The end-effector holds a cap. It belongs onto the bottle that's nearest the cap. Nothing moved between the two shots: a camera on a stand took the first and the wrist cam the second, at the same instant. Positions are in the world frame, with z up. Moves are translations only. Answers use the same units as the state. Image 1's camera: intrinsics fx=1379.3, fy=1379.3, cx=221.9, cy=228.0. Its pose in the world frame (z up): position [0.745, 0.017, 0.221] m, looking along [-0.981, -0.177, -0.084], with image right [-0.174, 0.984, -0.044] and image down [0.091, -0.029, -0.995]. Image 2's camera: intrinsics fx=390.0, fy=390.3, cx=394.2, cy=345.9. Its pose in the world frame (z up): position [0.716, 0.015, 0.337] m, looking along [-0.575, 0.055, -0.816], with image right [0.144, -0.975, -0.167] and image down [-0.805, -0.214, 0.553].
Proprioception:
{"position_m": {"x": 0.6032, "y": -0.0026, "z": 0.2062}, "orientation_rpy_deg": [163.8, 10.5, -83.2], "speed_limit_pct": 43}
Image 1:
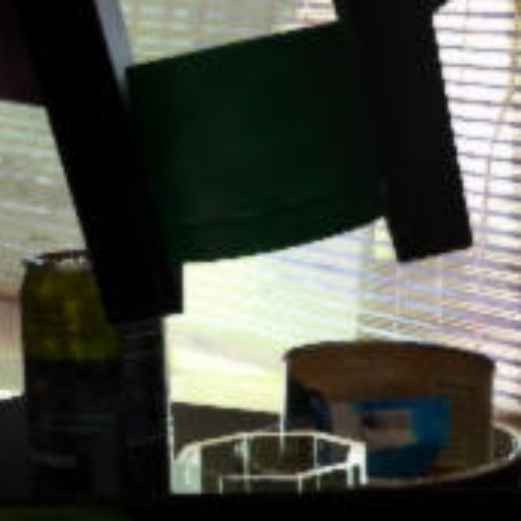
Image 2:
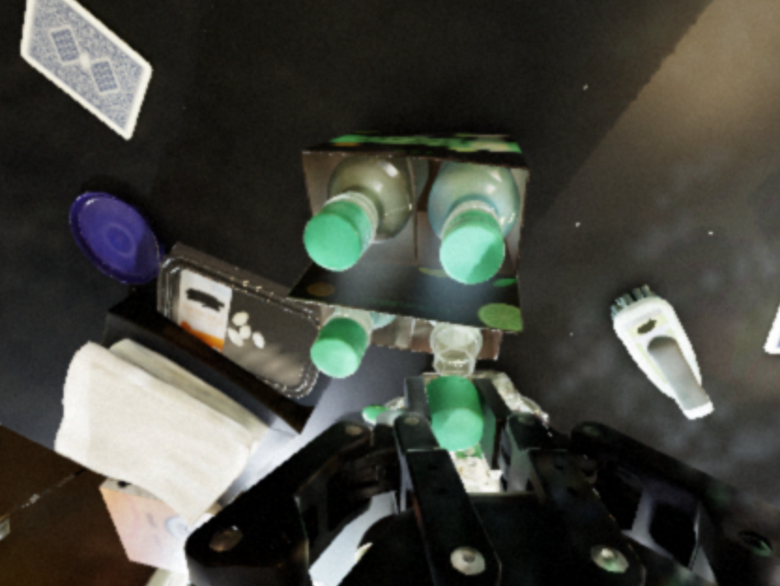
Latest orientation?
[163.8, 10.5, -83.2]
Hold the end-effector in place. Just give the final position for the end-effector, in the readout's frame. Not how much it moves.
{"x": 0.6032, "y": -0.0026, "z": 0.2062}
